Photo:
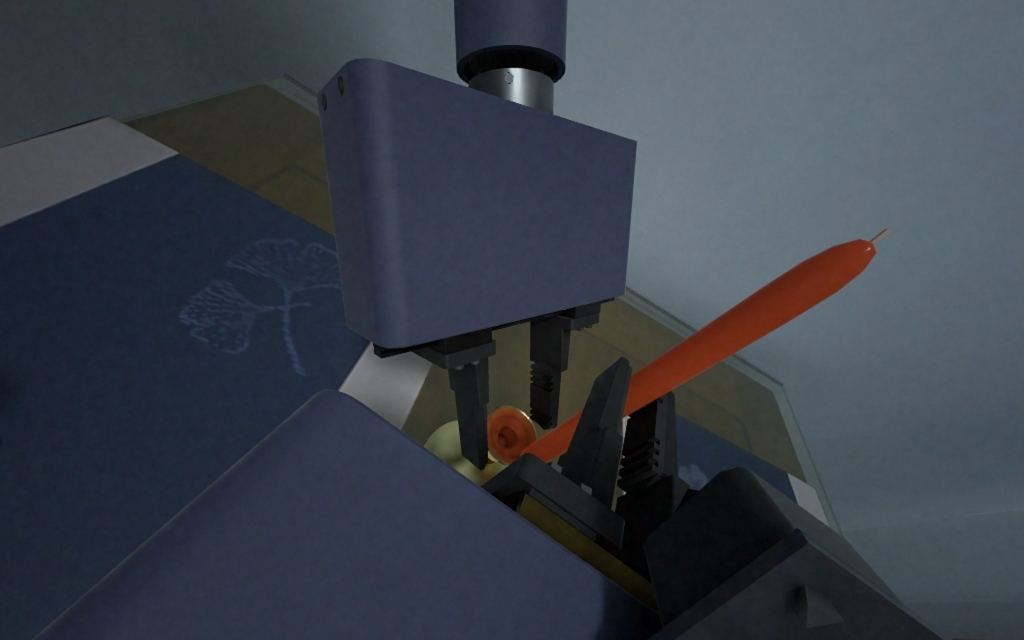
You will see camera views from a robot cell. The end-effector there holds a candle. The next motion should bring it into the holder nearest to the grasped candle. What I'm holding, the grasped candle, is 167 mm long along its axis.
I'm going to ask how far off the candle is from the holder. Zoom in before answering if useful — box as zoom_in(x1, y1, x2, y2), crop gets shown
zoom_in(410, 350, 620, 560)
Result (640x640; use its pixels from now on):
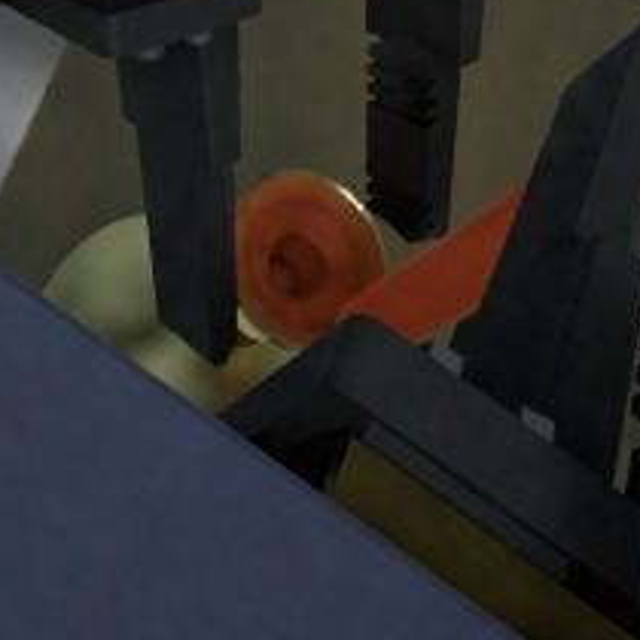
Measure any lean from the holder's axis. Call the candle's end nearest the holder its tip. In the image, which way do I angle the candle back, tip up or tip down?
Tip up
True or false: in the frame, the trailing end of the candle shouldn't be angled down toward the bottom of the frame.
False
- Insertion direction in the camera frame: [-0.46, 0.56, 0.69]
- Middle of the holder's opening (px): x=310, y=257
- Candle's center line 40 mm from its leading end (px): x=479, y=259
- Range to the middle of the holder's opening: 20.6 cm
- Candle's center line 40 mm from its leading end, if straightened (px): x=490, y=261
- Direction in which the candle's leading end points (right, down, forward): [-0.42, 0.57, 0.70]
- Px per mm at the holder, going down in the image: 5.6
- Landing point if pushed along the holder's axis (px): x=357, y=336
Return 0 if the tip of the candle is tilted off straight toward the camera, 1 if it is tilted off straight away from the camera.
1
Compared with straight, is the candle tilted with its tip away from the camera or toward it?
It's tilted with its tip away from the camera.
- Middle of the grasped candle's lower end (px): x=361, y=334
